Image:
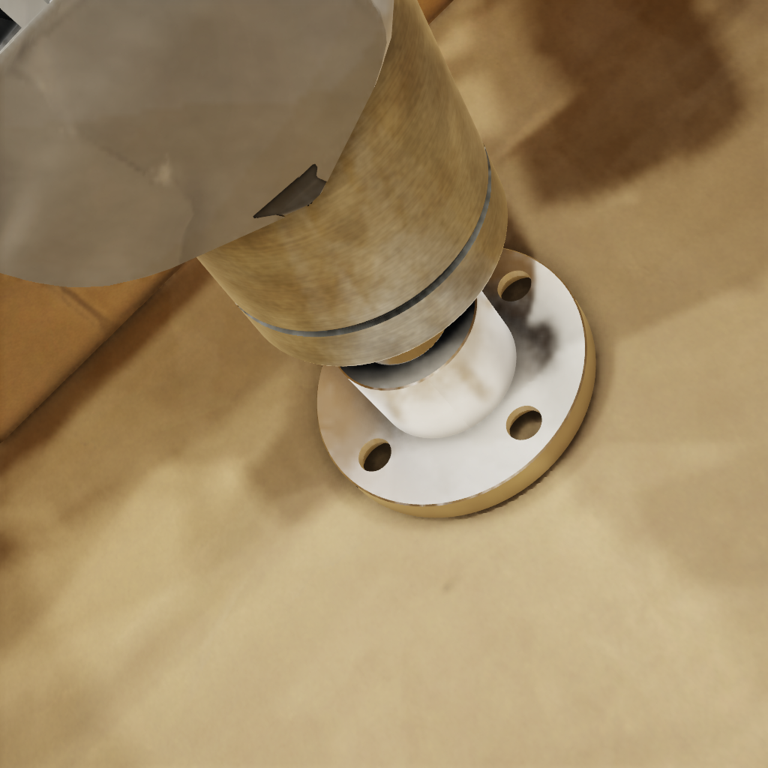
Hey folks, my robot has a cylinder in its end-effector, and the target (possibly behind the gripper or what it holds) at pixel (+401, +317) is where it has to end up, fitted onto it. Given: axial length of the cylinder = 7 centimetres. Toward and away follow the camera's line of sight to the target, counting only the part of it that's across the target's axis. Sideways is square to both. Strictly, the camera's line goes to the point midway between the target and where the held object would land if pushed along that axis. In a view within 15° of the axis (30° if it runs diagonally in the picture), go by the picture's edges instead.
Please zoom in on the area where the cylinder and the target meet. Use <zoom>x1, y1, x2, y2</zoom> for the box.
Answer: <zoom>220, 100, 640, 520</zoom>
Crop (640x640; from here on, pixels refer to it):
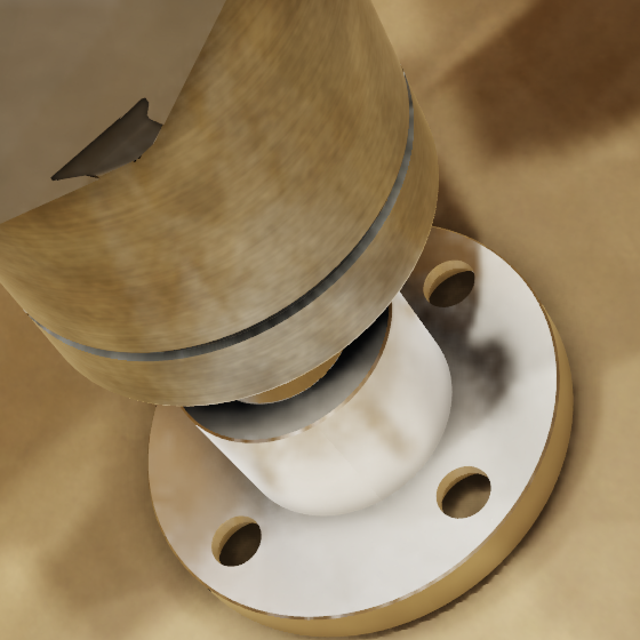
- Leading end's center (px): (231, 220)
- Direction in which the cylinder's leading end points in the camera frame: [0.35, 0.48, 0.80]
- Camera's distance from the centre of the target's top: 22.4 cm
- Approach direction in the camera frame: [0.42, 0.45, 0.79]
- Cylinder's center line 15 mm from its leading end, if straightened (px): (173, 148)
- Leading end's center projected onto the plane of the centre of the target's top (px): (245, 237)
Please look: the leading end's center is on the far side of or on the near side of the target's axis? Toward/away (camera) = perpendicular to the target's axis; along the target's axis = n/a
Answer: Far side
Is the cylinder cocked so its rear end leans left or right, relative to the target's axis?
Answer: Right
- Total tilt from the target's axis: 4°
